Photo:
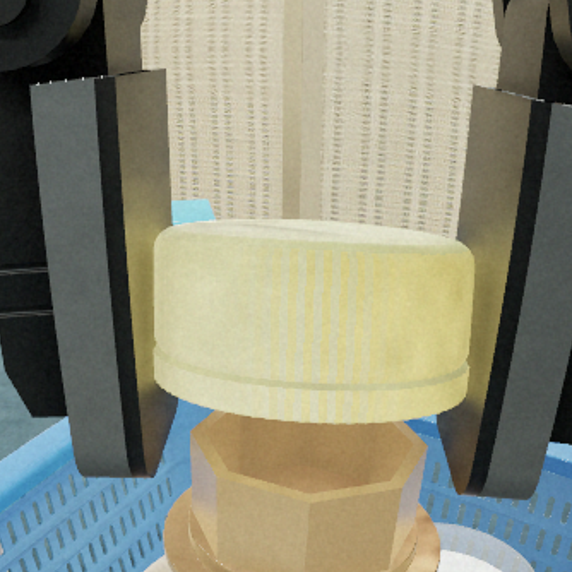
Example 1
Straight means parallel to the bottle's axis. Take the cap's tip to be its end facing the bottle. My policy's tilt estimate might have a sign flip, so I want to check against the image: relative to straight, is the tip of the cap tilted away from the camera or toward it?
The tip is tilted toward the camera.

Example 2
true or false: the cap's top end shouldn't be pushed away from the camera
true

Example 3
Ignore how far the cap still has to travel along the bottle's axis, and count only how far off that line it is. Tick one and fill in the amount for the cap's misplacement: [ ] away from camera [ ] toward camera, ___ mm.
Toward camera, 2 mm
